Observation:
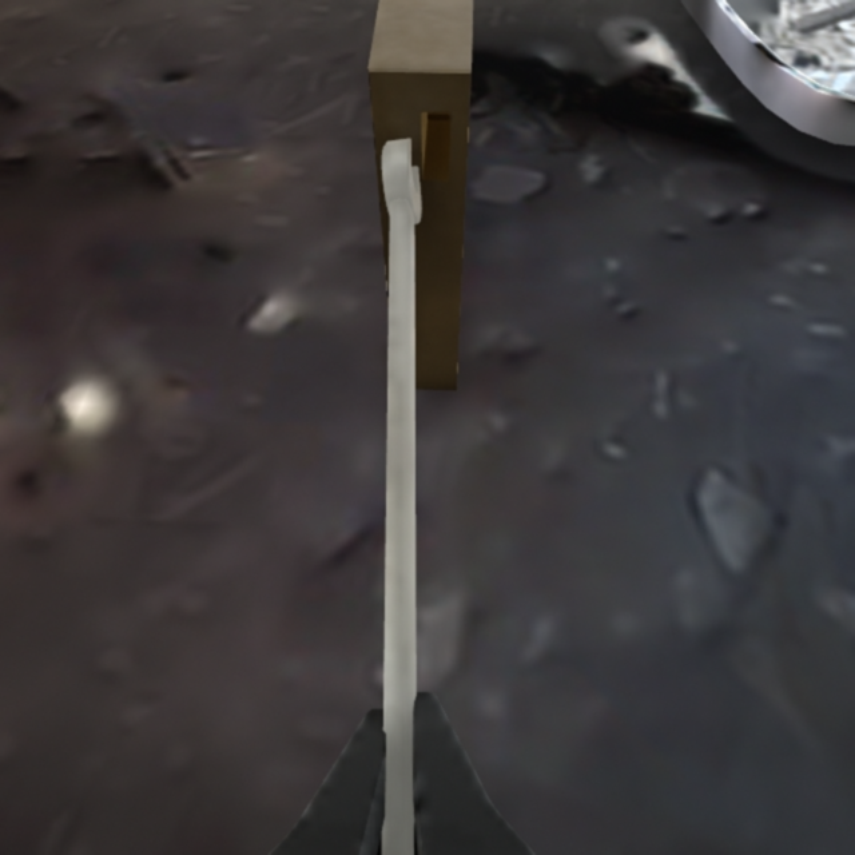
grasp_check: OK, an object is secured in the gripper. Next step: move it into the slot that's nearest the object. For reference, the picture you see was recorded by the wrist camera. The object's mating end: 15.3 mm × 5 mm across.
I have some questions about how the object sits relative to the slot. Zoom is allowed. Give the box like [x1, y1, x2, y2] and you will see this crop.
[190, 20, 540, 370]
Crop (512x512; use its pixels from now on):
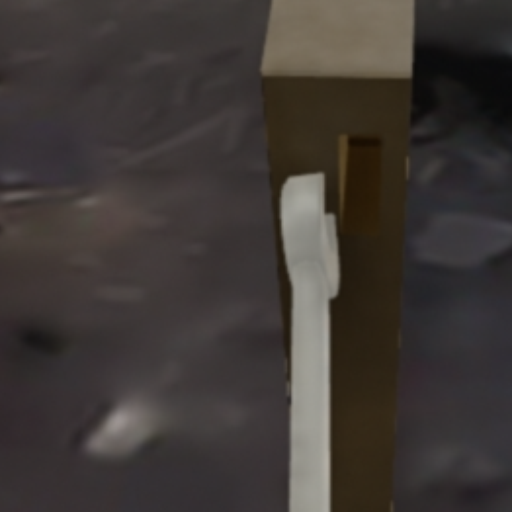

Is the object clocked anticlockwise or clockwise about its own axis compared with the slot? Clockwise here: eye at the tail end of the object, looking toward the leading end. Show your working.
Across its leading end, its midline runs from (293, 198) to (329, 193)
Matched to the slot, that would run from (293, 196) to (329, 195)
So it's rolled about 9° anticlockwise
Answer: Anticlockwise

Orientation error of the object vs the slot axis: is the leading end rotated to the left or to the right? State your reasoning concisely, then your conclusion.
Leading end at (311, 195)
30 mm back along its center line: (310, 382)
If it were straight, that would be at (294, 353)
The difference has a component of 17.8 px to the right
At about 8.14 px/mm, that's 17.8 / 8.14 = 2.2 mm
Its tail end leans asin(2.2 / 30) = 4° that way, so its leading end points to the left
Answer: Left

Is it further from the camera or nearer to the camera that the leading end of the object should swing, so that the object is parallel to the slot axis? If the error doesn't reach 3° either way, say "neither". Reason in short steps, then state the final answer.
Leading end at (311, 195)
30 mm back along its center line: (310, 382)
If it were straight, that would be at (294, 353)
The difference has a component of 30.2 px further from the camera
At about 5.83 px/mm, that's 30.2 / 5.83 = 5.2 mm
Its tail end leans asin(5.2 / 30) = 10° that way, so its leading end points nearer to the camera
Answer: Further

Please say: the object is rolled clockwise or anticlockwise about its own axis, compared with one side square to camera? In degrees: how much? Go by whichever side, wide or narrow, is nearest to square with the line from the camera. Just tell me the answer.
12° anticlockwise
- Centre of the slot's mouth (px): (360, 187)
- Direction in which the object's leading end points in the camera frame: [-0.01, -0.93, 0.37]
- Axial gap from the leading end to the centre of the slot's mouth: 3.1 mm
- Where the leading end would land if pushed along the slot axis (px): (313, 181)
